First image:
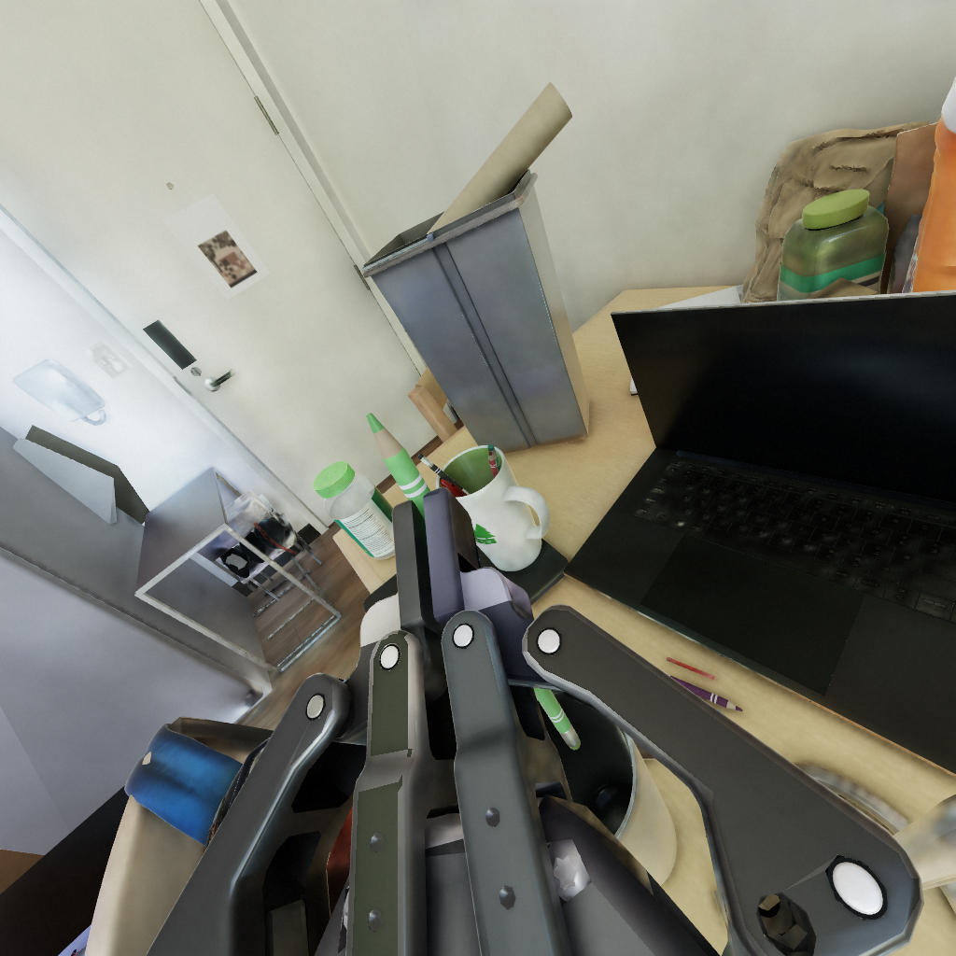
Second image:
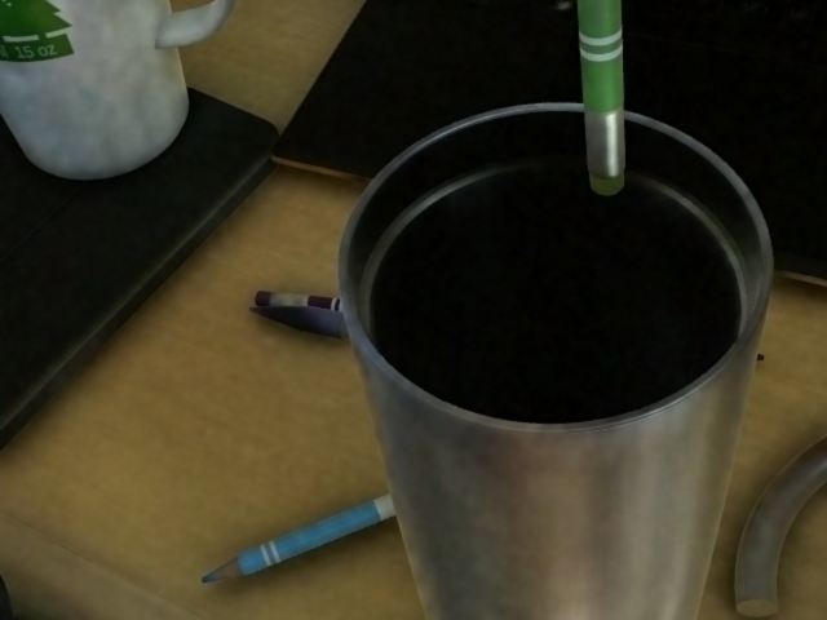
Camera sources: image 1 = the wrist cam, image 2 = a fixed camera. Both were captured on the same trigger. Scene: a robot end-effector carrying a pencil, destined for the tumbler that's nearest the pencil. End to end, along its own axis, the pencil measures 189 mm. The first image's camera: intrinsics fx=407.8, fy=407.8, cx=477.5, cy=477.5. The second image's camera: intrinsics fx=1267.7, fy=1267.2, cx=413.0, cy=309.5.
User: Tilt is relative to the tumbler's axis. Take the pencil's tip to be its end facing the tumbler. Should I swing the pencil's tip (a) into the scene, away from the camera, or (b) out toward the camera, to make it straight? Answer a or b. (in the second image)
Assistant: a
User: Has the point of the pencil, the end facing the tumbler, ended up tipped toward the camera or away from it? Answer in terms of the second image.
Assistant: Toward the camera
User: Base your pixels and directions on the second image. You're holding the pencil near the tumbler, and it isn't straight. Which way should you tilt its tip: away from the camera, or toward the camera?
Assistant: away
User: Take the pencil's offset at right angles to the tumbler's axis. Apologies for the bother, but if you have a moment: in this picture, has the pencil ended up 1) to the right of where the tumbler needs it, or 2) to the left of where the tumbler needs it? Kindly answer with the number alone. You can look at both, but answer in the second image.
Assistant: 1
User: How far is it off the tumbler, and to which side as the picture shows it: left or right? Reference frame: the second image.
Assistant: 10.2 mm to the right
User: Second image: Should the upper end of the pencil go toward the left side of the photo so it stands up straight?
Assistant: No
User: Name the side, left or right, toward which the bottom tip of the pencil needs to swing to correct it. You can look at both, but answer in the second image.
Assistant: left
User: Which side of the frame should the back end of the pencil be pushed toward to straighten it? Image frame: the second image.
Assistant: Right
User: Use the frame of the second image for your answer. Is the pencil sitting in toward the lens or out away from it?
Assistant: out
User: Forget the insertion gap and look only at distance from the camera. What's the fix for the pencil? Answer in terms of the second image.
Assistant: Move it toward the camera.
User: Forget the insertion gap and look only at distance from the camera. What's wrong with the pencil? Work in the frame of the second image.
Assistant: Too far from the camera.
